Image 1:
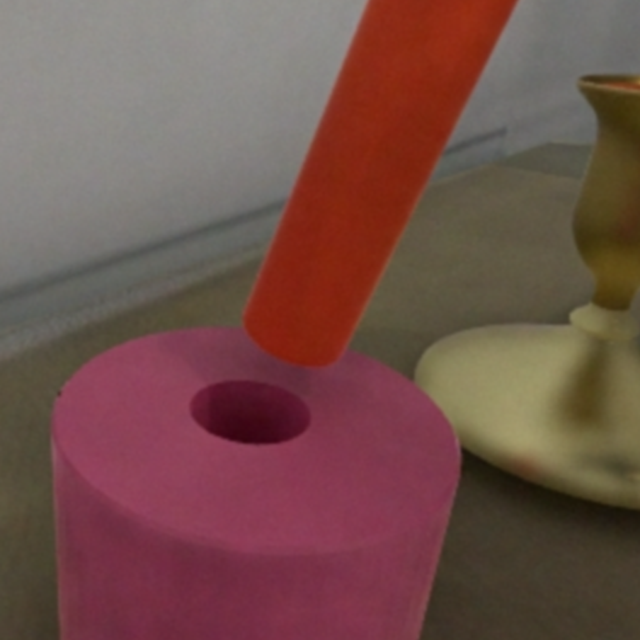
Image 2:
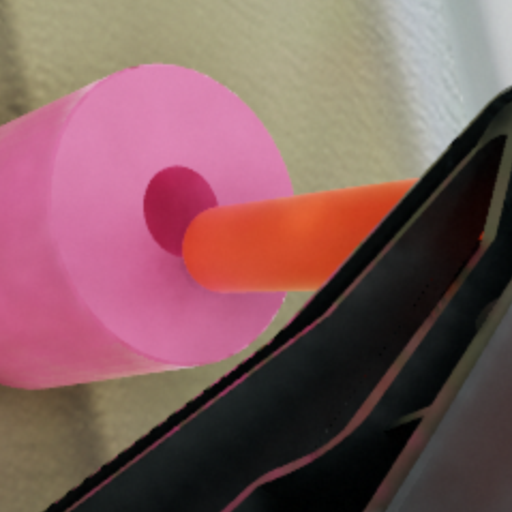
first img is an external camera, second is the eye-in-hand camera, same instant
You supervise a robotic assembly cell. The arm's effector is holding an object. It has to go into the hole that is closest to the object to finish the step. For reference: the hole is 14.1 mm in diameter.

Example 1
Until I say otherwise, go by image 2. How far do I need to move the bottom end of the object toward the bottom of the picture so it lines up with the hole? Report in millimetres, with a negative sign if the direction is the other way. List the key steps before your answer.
Leading end at (219, 249), hole at (182, 211)
Gap along the axis ≈ 6.9 mm
Pushed straight in, it lands at (192, 256)
Its miss has a component of 46.2 px toward the bottom of the picture
Scale that way ≈ 6.64 px/mm
Offset = 46.2 / 6.64 = 7.0 mm
Answer: -7.0

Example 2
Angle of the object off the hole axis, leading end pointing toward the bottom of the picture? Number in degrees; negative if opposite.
-3

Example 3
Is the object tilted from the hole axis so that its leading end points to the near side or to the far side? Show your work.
If it were straight, the object would be seen about 38° from end-on
It's seen about 24° from end-on
Its back end leans 38 - 24 = 14° to the near side, so its leading end points to the far side
Answer: Far side

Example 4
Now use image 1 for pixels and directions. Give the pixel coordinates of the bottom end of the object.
(289, 339)

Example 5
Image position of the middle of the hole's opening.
(249, 410)

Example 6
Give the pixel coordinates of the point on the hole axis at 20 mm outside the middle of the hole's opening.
(265, 248)

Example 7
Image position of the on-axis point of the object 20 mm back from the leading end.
(357, 185)

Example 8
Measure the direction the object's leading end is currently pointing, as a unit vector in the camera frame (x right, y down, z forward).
[-0.25, 0.81, 0.53]

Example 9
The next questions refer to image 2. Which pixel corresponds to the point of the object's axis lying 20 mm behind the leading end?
(279, 244)

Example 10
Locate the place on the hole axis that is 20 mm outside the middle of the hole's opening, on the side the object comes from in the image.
(264, 186)

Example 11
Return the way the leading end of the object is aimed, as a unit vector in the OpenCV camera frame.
[-0.38, 0.09, 0.92]

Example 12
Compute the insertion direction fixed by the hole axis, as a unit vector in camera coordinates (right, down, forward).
[-0.58, 0.20, 0.79]

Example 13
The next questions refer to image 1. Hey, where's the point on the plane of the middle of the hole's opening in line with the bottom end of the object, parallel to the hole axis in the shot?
(283, 389)
